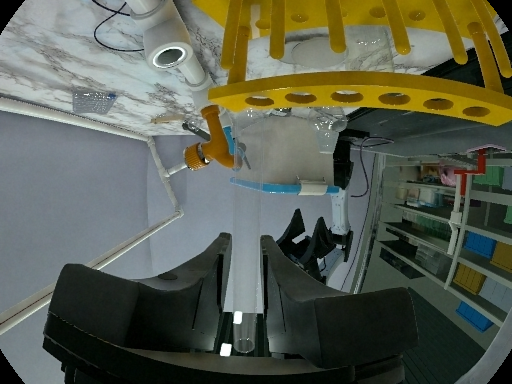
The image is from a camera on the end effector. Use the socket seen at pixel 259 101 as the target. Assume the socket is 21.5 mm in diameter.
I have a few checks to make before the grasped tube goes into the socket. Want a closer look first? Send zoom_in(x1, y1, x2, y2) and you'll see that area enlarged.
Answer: zoom_in(200, 70, 370, 240)
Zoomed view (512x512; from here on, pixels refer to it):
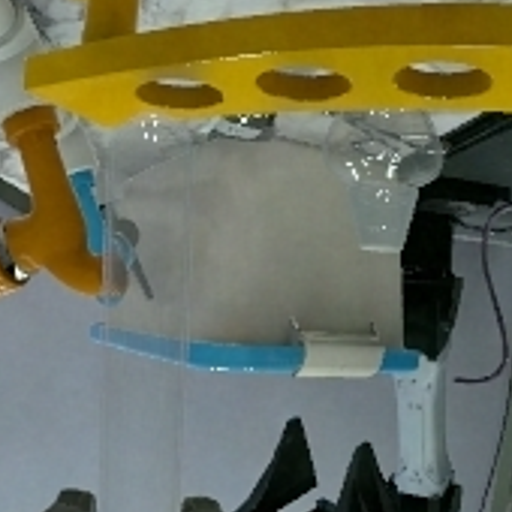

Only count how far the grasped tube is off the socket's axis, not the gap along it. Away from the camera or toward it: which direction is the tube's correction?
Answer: Away from the camera.

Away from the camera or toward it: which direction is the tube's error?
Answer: Toward the camera.
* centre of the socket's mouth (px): [179, 95]
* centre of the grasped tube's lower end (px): [153, 114]
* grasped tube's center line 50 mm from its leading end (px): [144, 333]
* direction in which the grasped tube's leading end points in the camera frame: [0.04, -0.99, -0.11]

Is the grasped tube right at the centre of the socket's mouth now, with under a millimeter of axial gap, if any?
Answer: no
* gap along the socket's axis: 10 mm
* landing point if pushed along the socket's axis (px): [155, 75]
